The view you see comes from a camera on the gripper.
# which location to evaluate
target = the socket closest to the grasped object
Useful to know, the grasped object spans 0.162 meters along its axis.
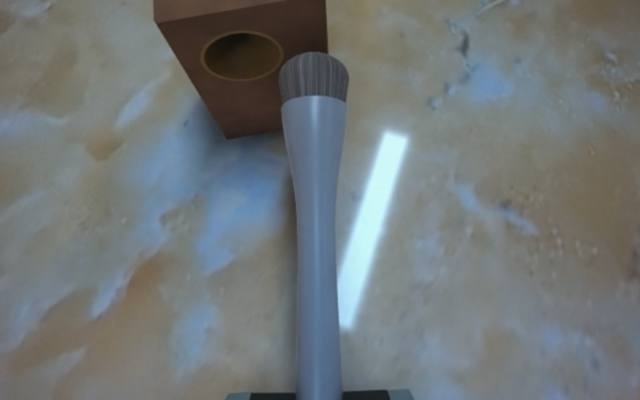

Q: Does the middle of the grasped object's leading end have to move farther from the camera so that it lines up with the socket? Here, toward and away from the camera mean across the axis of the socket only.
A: yes

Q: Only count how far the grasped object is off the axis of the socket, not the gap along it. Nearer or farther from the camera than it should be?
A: nearer

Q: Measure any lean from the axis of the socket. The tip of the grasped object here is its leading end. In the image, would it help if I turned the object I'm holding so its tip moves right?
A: No

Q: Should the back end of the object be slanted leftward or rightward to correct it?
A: It should be slanted rightward.

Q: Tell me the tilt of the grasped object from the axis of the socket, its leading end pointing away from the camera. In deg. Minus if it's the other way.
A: -11

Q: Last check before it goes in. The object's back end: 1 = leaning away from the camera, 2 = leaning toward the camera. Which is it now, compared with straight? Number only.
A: 1
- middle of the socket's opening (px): (242, 58)
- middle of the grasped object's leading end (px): (313, 57)
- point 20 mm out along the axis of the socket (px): (250, 125)
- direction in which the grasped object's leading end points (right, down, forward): [-0.02, -0.99, 0.16]
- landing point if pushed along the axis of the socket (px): (310, 39)
